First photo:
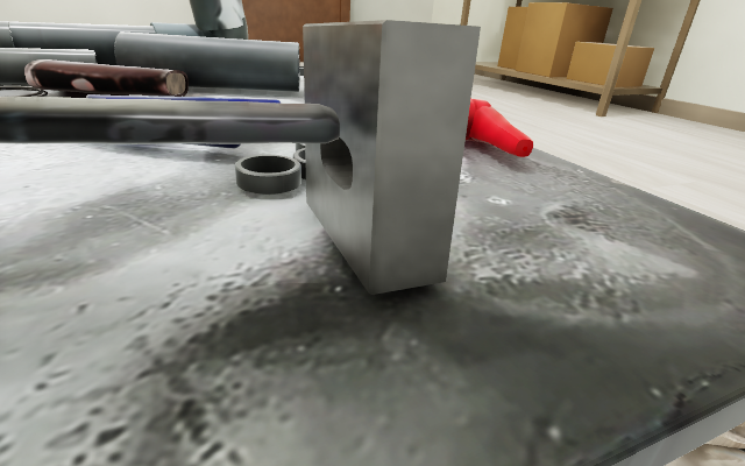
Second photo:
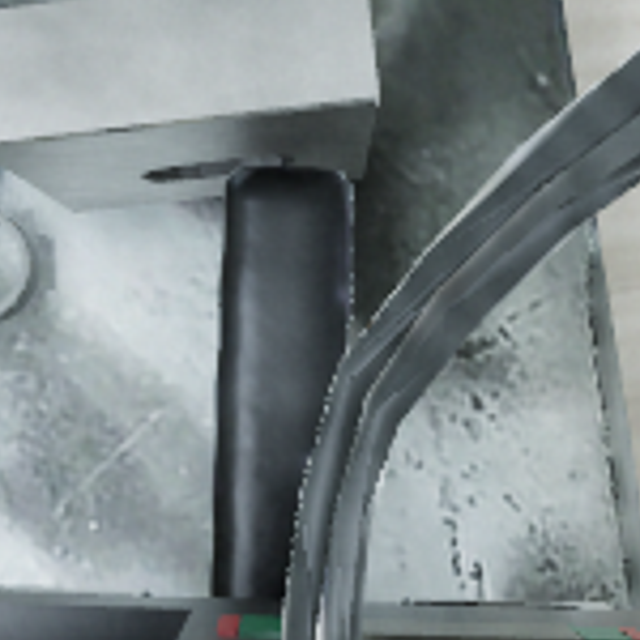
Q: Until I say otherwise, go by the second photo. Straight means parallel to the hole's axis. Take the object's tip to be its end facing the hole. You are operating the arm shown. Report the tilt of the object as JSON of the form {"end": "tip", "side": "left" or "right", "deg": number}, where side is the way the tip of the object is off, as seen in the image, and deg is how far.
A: {"end": "tip", "side": "right", "deg": 9}
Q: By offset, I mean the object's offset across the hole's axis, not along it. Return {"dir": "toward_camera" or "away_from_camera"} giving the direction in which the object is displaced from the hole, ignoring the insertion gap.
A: {"dir": "toward_camera"}
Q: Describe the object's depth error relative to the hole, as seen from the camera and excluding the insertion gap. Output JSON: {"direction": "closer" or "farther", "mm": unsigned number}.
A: {"direction": "closer", "mm": 11.2}
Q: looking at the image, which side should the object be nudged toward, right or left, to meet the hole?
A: left
